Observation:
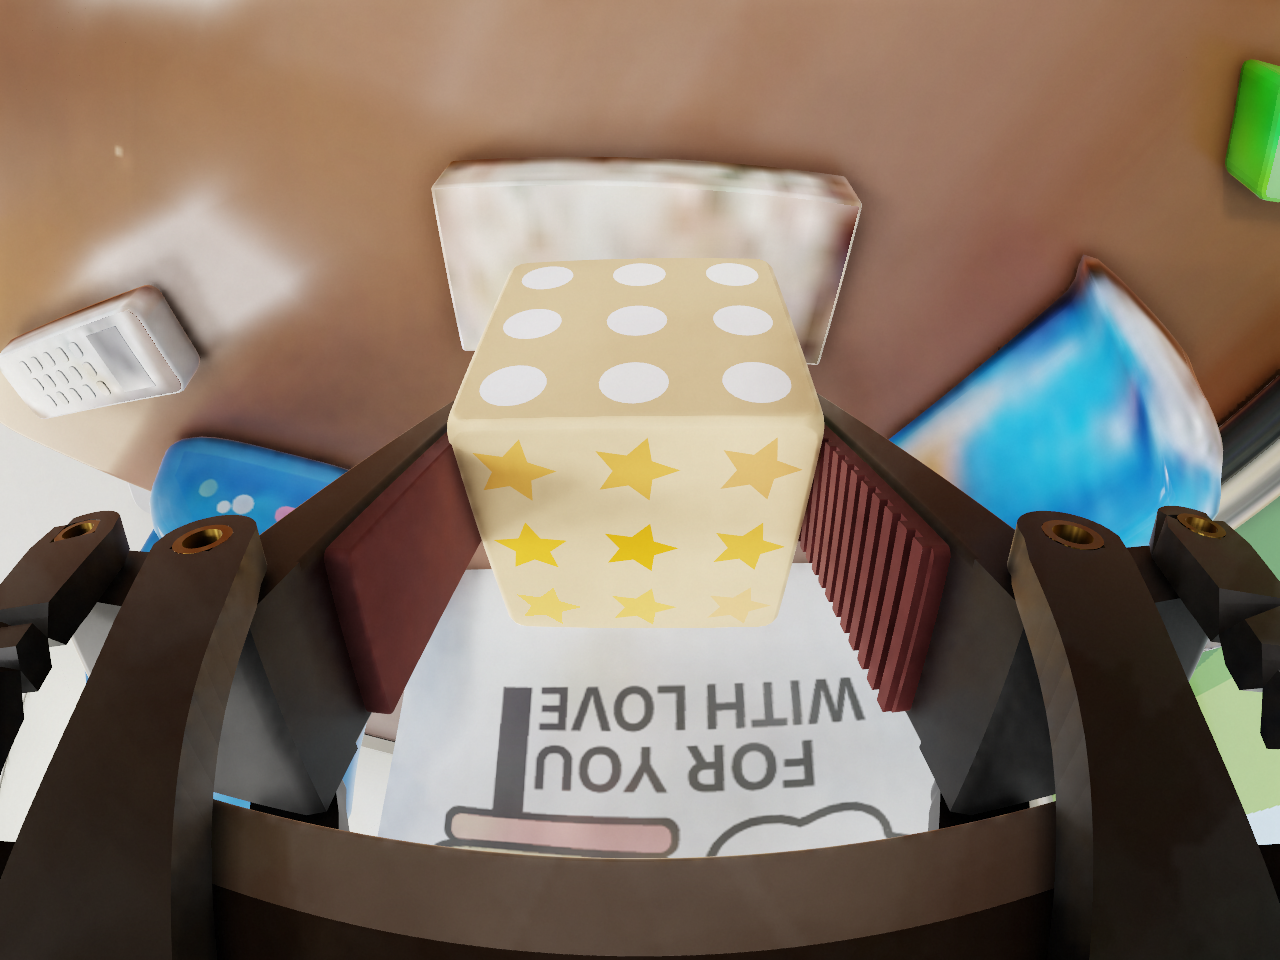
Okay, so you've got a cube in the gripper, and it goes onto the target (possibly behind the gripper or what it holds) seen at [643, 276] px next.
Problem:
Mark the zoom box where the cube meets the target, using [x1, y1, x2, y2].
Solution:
[150, 0, 940, 790]
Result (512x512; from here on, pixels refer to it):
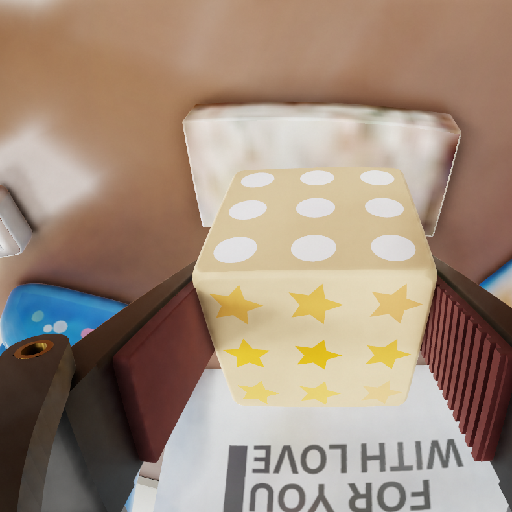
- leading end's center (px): (320, 235)
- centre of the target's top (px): (319, 179)
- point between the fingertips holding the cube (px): (316, 286)
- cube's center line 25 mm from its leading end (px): (318, 278)
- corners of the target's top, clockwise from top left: (180, 120), (463, 131), (434, 237), (201, 228)
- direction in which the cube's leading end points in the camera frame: [0.02, -0.71, 0.71]
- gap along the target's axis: 38.1 mm
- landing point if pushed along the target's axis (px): (322, 180)
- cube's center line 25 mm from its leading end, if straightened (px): (318, 284)
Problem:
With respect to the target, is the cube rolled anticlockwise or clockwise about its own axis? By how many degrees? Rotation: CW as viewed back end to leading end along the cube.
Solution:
3 degrees anticlockwise
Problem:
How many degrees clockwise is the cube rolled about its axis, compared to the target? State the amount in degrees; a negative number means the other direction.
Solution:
-3
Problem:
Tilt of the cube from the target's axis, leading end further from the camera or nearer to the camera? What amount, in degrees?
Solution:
6 degrees further
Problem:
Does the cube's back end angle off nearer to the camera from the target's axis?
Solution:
yes
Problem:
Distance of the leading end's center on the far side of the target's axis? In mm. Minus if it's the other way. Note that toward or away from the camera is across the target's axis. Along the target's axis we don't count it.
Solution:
0.4
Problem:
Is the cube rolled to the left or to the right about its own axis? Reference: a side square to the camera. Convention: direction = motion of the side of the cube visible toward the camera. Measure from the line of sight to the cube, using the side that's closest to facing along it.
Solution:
left
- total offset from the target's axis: 1.3 mm
